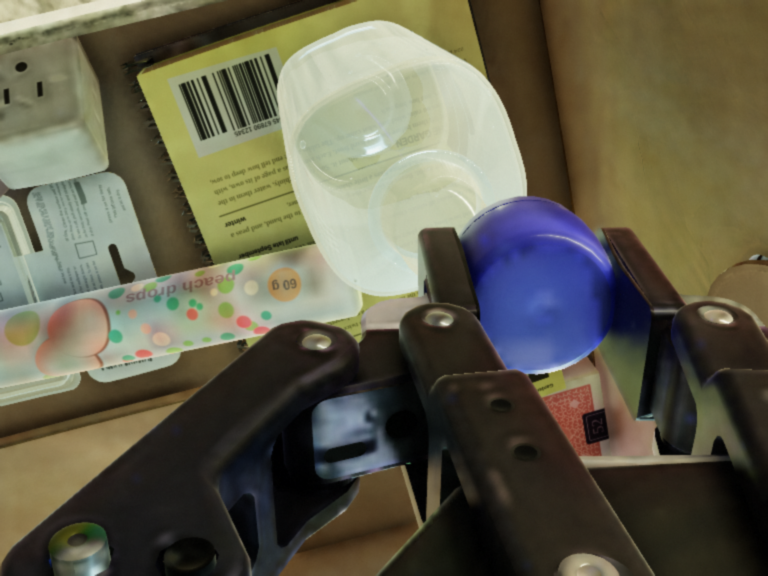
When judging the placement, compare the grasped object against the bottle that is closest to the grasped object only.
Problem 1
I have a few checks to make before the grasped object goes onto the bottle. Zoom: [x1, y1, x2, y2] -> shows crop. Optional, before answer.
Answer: [300, 100, 640, 440]
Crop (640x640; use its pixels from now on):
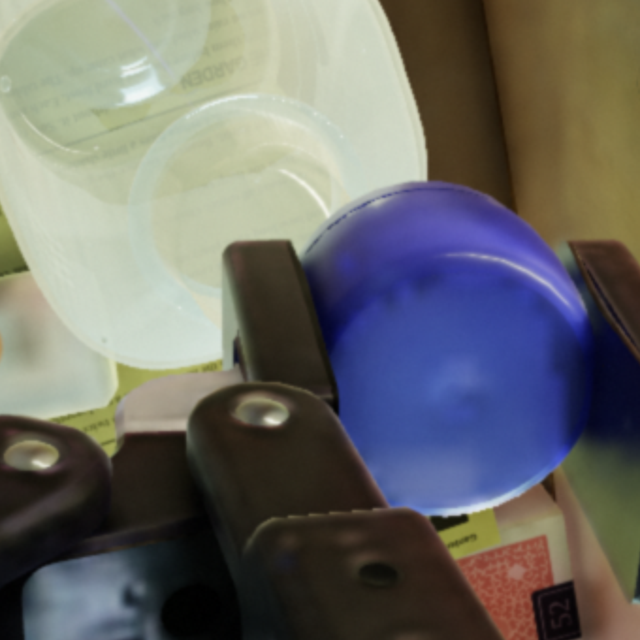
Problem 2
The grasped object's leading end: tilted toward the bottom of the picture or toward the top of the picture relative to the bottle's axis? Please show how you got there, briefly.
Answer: Leading end at [413, 302]
20 mm back along its center line: [449, 386]
If it were straight, that would be at [472, 374]
The difference has a component of 11.3 px toward the bottom of the picture
At about 9.56 px/mm, that's 11.3 / 9.56 = 1.2 mm
Its back end leans asin(1.2 / 20) = 3° that way, so its leading end points toward the top of the picture
Answer: up
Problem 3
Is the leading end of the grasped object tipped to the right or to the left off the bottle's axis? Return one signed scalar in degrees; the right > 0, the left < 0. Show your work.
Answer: Leading end at [413, 302]
20 mm back along its center line: [449, 386]
If it were straight, that would be at [472, 374]
The difference has a component of 21.8 px to the left
At about 10.03 px/mm, that's 21.8 / 10.03 = 2.2 mm
Its back end leans asin(2.2 / 20) = 6° that way, so its leading end points to the right
Answer: 6
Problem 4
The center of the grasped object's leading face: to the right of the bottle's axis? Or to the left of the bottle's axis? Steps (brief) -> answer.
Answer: Leading end at [413, 302], bottle at [278, 259]
Gap along the axis ≈ 28.1 mm
Pushed straight on, it lands at [348, 224]
Its miss has a component of 69.3 px to the right
Scale that way ≈ 7.89 px/mm
Offset = 69.3 / 7.89 = 8.8 mm
Answer: right
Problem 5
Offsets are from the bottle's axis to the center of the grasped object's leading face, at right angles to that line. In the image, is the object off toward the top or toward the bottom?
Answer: Top
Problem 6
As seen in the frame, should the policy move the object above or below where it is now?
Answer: Below
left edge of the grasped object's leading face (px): [280, 303]
